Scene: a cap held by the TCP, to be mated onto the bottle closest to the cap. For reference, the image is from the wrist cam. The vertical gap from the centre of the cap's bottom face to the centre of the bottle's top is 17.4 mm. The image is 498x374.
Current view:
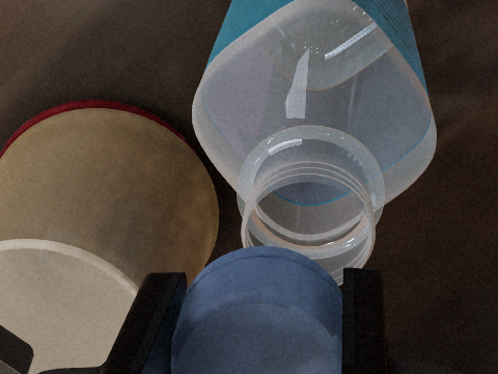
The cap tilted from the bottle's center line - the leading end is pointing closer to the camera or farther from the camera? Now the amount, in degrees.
Farther, 6 degrees
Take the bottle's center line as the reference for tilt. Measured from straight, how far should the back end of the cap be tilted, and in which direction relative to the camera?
6°, away from the camera
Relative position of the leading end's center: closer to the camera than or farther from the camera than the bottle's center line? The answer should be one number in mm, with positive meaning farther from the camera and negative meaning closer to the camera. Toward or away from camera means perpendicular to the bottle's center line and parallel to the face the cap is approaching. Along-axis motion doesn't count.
7.3
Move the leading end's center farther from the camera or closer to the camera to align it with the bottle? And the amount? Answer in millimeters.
Closer, 7.3 mm
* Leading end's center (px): (264, 322)
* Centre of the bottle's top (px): (308, 236)
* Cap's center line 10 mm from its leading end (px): (260, 356)
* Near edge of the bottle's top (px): (314, 176)
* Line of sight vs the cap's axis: 33 degrees
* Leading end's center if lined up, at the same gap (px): (304, 291)
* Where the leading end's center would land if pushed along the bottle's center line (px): (272, 265)
